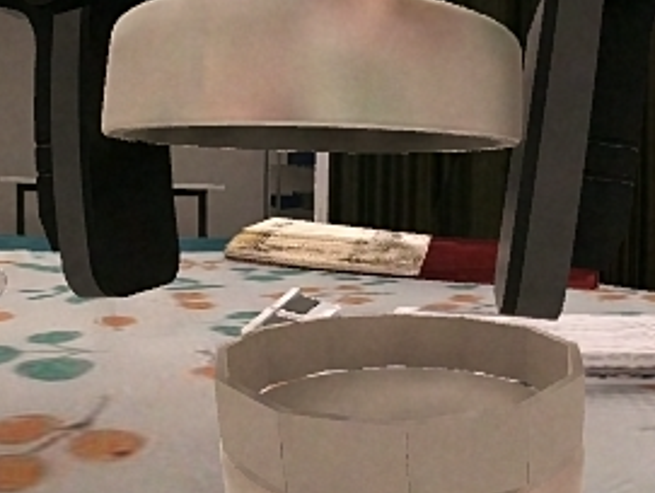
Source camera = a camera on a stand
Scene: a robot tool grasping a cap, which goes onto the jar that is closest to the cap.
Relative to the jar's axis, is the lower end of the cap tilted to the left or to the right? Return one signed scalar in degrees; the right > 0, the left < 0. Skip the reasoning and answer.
0
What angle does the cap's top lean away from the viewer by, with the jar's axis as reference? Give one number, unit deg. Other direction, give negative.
-1
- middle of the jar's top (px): (398, 352)
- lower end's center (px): (312, 142)
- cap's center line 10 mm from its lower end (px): (315, 67)
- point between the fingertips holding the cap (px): (307, 291)
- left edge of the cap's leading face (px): (118, 139)
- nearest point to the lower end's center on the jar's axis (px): (397, 143)
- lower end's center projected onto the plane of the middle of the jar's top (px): (314, 347)
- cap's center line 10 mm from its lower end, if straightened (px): (315, 67)
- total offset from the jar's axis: 1.1 cm
